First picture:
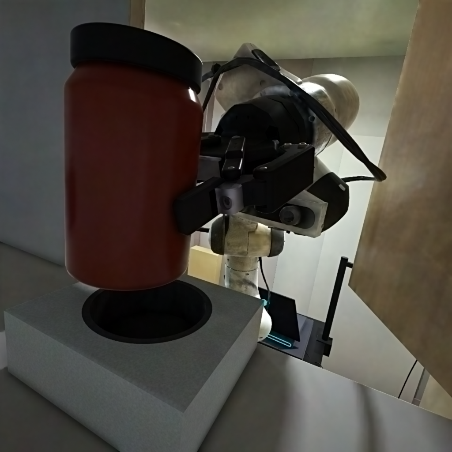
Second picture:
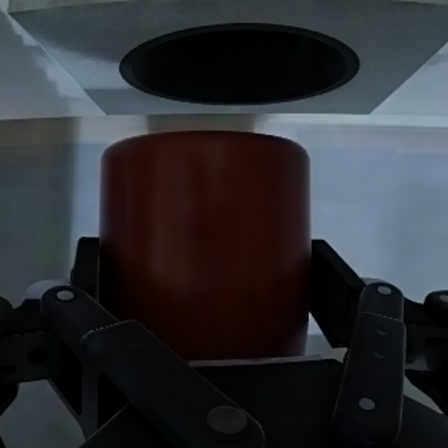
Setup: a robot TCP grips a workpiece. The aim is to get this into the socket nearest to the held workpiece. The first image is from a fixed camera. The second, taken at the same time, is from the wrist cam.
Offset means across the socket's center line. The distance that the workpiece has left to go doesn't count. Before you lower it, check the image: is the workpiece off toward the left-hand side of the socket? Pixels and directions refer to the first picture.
Yes
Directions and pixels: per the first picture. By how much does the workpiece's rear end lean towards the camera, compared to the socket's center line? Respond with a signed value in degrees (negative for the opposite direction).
0
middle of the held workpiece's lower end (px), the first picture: (130, 266)
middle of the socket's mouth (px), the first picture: (151, 303)
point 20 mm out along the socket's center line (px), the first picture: (153, 275)
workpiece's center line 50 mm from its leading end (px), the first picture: (134, 188)
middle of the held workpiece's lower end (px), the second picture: (204, 149)
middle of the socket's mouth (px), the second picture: (239, 73)
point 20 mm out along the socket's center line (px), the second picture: (241, 131)
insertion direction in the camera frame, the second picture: [0.03, -1.00, 0.10]
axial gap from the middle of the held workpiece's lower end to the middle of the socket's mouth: 24.9 mm
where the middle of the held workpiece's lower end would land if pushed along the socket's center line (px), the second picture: (204, 80)
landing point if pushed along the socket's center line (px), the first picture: (129, 301)
